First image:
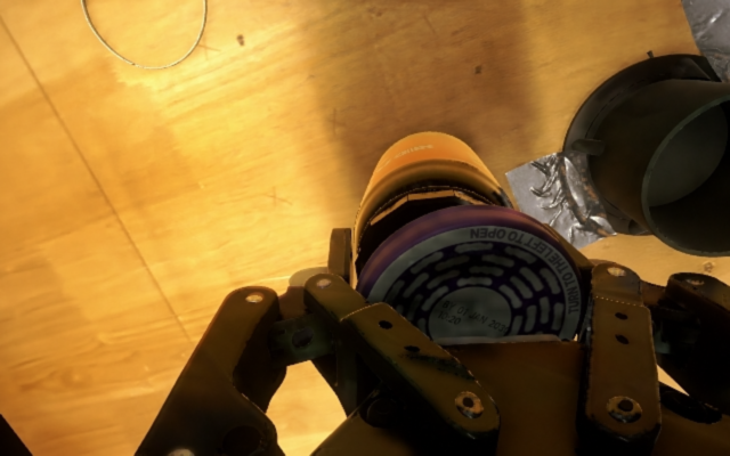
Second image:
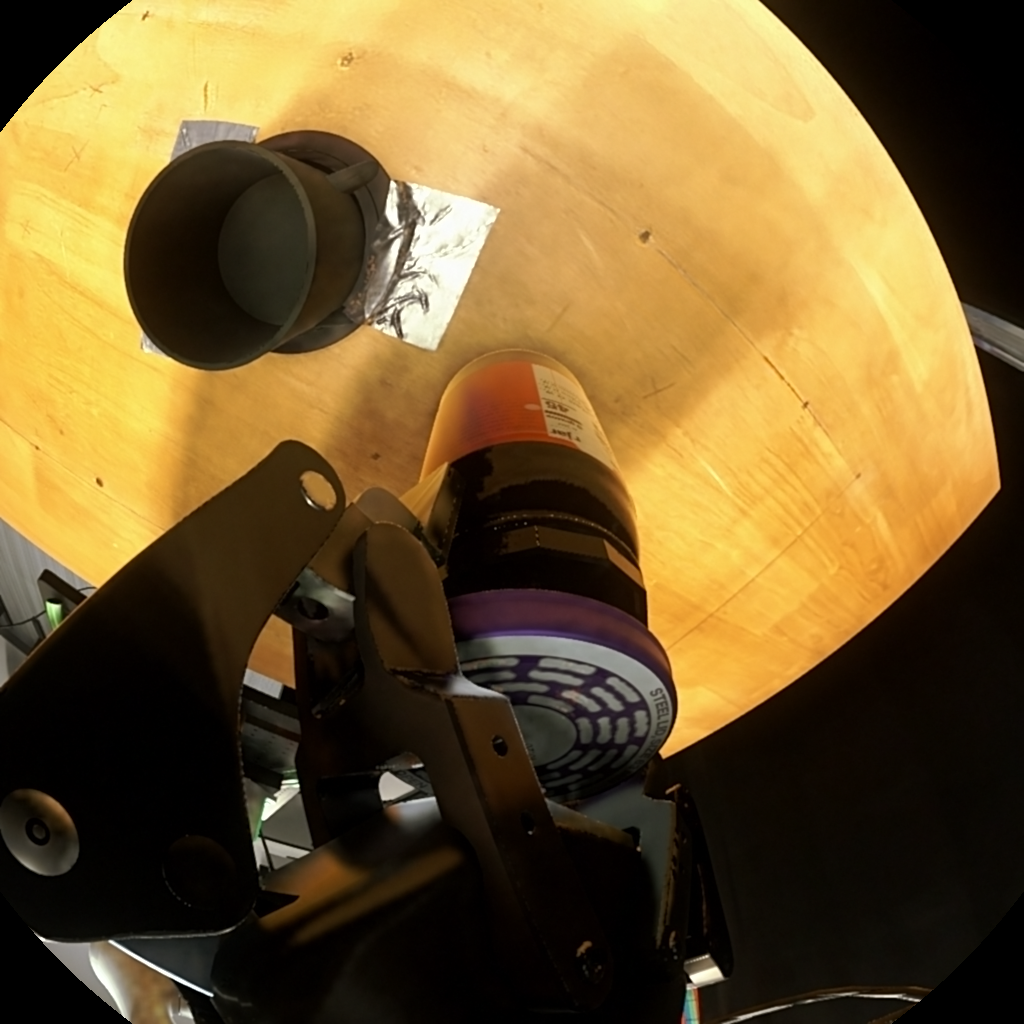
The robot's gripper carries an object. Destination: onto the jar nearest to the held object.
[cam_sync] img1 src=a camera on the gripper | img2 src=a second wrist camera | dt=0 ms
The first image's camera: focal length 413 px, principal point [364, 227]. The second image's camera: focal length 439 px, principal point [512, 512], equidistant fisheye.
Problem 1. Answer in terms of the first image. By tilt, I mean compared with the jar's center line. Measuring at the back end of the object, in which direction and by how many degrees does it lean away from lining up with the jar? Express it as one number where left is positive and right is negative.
-7°

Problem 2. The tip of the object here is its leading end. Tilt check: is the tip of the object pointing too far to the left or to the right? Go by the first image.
left

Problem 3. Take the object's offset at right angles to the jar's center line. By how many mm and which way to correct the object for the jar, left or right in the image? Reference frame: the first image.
6.4 mm left

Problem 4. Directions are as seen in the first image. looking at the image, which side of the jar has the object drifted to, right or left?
right

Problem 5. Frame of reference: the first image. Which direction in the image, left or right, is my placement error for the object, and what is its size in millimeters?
Right, 6.4 mm

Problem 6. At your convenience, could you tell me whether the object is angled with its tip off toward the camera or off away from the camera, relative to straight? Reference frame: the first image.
Toward
